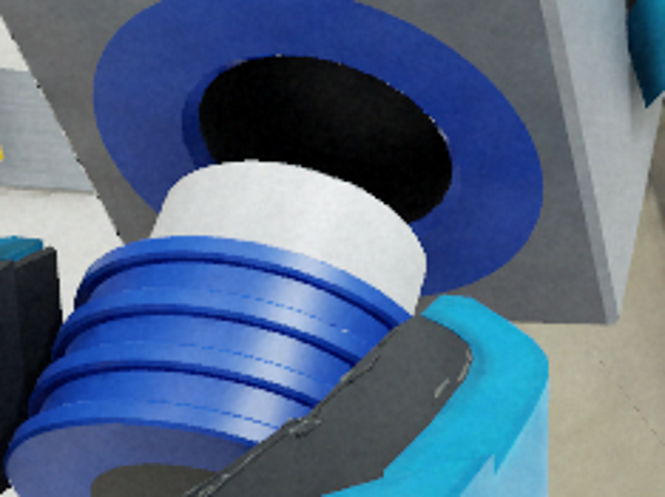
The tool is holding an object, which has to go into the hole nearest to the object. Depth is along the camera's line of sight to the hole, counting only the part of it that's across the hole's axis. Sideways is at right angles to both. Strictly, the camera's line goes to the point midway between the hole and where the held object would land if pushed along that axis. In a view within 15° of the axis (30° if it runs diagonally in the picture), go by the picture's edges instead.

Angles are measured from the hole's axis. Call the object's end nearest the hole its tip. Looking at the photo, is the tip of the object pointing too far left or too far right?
It's pointing too far left.

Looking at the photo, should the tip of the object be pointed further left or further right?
It should be pointed further right.

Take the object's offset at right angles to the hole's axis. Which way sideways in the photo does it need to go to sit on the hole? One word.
left

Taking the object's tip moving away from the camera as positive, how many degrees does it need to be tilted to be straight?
6.3°
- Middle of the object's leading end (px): x=299, y=235
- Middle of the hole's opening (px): x=323, y=157
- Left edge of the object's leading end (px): x=168, y=193
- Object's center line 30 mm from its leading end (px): x=227, y=443
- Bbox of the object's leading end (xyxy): [167, 156, 427, 305]
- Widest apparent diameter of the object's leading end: 268 px
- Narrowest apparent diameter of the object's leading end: 134 px
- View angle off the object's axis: 58.0°
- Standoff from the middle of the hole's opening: 13.9 mm
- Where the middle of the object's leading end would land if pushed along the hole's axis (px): x=329, y=158
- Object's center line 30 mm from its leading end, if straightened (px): x=224, y=428
